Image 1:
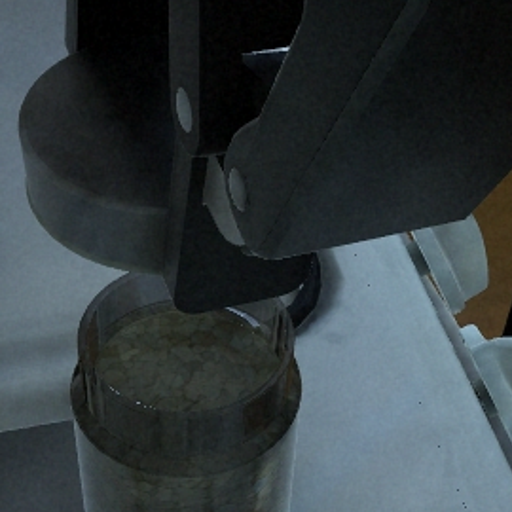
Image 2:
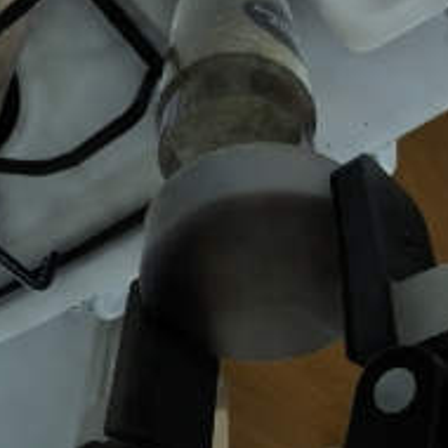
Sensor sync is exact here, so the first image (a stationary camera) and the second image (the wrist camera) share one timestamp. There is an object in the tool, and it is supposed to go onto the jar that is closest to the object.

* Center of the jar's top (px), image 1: [188, 334]
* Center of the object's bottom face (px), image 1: [173, 178]
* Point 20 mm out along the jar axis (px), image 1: [187, 257]
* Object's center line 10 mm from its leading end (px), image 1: [169, 131]
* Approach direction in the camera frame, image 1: [-0.18, 0.67, 0.72]
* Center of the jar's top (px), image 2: [236, 158]
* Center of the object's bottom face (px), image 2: [261, 239]
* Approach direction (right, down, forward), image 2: [-0.01, -0.56, 0.83]
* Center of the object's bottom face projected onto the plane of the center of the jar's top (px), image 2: [254, 144]
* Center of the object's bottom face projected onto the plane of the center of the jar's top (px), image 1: [176, 311]
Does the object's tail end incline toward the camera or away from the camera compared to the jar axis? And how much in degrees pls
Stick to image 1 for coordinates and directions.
0.5° away
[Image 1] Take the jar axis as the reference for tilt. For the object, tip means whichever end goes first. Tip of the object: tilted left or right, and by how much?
Right by 2.3°
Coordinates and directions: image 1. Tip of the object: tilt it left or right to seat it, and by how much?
Left by 2.3°
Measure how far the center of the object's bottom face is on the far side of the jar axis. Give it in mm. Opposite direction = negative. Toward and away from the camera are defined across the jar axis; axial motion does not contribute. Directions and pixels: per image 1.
+5.6
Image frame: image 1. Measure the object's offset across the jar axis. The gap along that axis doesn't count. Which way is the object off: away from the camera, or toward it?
away
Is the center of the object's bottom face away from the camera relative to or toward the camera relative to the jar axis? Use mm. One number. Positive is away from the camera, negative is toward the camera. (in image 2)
-4.0
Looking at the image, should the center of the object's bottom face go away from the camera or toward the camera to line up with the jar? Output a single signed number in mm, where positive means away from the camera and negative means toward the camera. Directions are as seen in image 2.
+4.0
